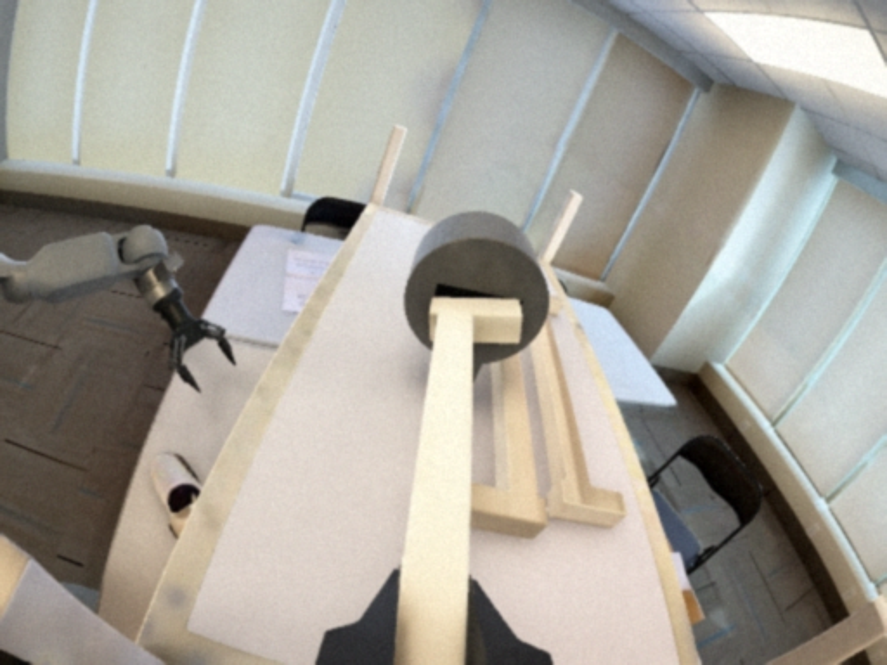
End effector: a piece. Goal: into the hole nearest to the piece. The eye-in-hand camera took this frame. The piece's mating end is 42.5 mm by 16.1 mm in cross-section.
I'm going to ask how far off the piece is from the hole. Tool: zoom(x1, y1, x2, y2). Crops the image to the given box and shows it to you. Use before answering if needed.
zoom(290, 190, 720, 620)
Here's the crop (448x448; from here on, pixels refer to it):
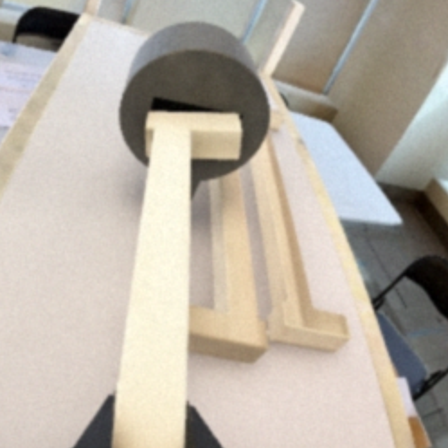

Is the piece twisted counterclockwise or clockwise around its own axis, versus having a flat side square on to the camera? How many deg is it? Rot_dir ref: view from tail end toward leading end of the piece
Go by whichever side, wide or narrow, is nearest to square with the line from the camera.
clockwise, 2°

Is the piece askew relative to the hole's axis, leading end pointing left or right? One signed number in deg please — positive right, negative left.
+1

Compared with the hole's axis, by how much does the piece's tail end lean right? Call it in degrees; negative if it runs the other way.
-1

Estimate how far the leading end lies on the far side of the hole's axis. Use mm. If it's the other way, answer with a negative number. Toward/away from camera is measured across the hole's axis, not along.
+2.3

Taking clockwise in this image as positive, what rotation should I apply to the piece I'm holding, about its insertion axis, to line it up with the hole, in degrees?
+12°

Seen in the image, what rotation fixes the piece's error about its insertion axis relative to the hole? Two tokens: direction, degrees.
clockwise 12

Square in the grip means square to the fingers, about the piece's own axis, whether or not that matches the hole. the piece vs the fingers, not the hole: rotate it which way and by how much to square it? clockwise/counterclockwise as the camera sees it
clockwise, 10°

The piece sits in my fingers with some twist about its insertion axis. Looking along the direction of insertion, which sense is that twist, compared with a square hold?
Counterclockwise
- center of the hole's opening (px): (194, 121)
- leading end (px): (193, 126)
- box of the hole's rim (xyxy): [146, 96, 243, 144]
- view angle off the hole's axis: 30°
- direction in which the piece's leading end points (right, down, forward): [0.07, -0.55, 0.84]
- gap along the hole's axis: 0.7 mm
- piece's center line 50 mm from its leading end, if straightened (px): (195, 193)
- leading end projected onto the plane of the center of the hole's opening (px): (193, 125)
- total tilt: 1°
